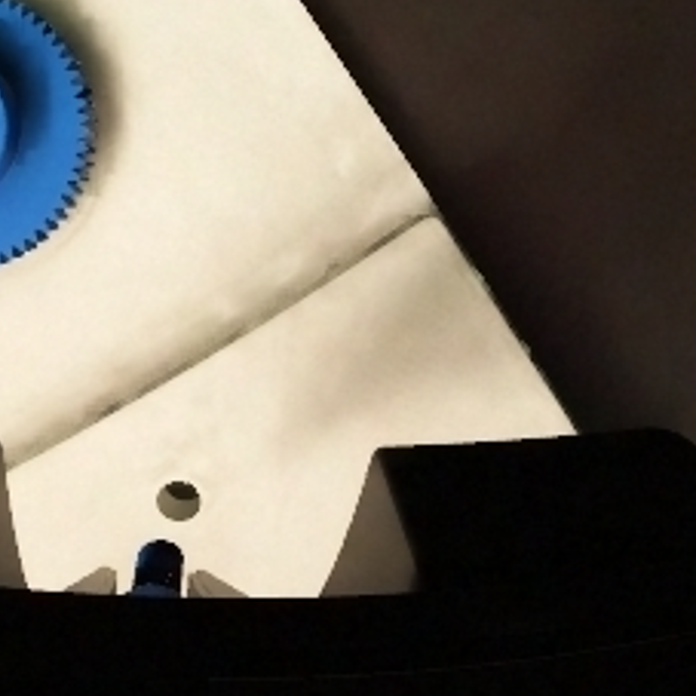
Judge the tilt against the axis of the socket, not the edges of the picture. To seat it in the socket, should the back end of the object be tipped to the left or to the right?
left
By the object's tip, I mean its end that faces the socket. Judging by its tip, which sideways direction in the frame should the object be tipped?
Right
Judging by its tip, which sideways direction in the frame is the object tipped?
Left
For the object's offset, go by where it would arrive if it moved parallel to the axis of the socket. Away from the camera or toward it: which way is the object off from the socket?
away
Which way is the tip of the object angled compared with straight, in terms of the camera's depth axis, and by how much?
Toward the camera, 6°
